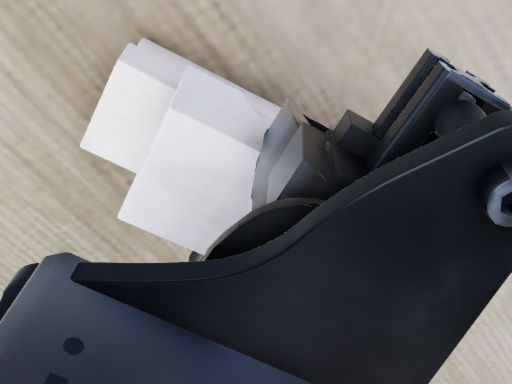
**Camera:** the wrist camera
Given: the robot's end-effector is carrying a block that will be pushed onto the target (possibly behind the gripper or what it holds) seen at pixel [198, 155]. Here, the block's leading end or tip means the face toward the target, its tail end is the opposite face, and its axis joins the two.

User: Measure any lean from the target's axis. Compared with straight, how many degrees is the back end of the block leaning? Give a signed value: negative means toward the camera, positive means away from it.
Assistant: -3°
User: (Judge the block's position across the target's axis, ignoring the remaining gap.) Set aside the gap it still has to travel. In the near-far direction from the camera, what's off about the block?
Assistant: It's too near the camera.
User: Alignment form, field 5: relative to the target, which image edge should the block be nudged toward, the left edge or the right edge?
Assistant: Left edge
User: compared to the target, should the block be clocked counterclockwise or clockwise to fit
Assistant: clockwise
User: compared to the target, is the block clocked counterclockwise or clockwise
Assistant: counterclockwise
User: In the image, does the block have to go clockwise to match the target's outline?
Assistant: Yes.
